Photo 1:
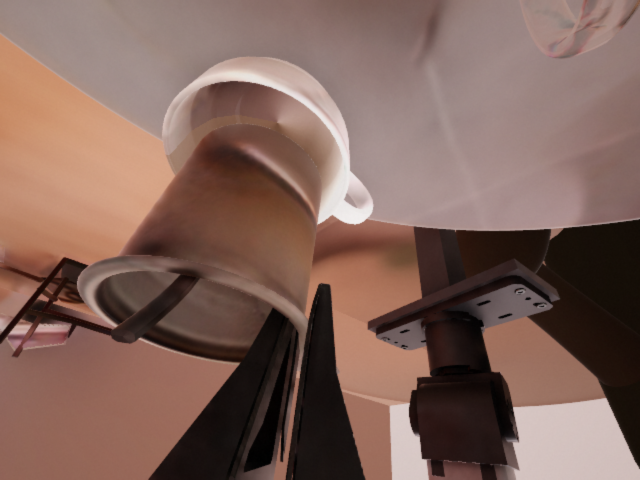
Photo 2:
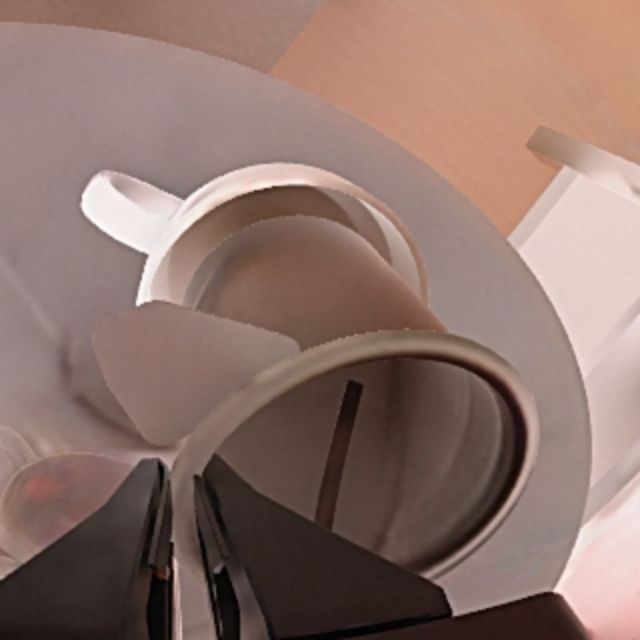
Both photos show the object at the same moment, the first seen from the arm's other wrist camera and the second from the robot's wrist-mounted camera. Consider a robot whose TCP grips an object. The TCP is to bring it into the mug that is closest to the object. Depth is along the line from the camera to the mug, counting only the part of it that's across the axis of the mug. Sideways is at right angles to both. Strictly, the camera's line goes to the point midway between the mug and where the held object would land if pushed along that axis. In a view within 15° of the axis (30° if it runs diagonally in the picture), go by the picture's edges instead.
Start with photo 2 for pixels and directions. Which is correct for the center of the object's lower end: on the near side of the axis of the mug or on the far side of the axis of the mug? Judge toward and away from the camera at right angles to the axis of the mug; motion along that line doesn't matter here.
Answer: near side
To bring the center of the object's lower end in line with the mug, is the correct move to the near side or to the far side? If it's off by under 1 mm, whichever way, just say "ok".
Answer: far side
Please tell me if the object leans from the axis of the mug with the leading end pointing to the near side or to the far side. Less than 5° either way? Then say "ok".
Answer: ok
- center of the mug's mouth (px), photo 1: (257, 173)
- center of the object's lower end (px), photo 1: (258, 183)
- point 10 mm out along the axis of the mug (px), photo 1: (252, 184)
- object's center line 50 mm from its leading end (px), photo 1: (231, 254)
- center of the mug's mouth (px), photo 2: (288, 325)
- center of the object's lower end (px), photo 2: (289, 319)
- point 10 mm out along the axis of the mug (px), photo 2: (294, 340)
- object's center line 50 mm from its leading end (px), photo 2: (326, 410)
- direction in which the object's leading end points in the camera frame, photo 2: [-0.08, -0.39, 0.92]
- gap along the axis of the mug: 4 mm
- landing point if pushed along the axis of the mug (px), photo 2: (287, 314)
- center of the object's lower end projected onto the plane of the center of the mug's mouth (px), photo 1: (260, 179)
